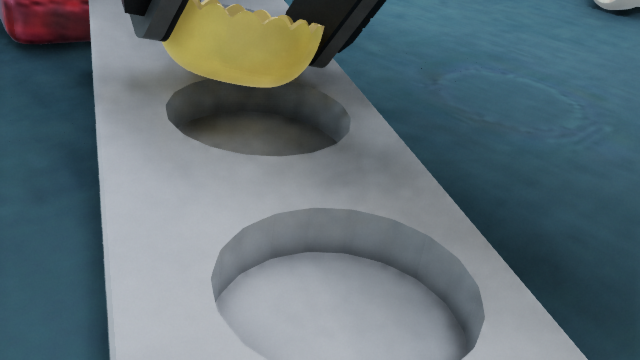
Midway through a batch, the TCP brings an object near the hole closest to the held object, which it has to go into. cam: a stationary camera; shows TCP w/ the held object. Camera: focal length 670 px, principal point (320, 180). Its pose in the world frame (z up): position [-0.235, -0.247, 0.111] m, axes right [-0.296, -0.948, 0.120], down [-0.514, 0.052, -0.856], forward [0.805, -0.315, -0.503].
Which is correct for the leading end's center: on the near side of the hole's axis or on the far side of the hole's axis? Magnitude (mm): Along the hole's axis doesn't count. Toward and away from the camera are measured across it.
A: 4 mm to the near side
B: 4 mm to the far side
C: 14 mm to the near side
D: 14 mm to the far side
D

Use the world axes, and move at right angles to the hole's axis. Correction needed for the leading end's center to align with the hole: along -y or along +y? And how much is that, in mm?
6 mm -y

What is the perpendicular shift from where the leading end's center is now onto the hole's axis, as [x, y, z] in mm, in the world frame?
[-15.5, -5.7, 0.0]

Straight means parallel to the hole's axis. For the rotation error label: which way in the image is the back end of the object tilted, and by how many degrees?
Right, 7.1°

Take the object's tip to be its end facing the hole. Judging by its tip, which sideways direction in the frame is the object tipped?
Left

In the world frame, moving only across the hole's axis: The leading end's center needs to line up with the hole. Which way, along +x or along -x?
-x

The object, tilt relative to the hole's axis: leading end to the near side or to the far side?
near side

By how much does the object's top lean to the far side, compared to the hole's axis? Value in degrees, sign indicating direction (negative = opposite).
+15.1

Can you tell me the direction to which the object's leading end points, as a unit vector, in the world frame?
[-0.22, 0.18, -0.96]

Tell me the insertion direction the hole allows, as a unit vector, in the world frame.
[0.00, 0.00, -1.00]

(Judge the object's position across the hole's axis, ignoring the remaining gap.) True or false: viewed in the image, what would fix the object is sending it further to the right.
True

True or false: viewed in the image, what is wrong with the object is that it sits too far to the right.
False
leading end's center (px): (229, 77)
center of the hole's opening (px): (260, 111)
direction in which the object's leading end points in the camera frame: [-0.22, 0.94, 0.25]
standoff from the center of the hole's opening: 4 mm
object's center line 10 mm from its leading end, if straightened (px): (231, 43)
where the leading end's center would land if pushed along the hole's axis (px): (228, 88)
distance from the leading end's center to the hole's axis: 17 mm
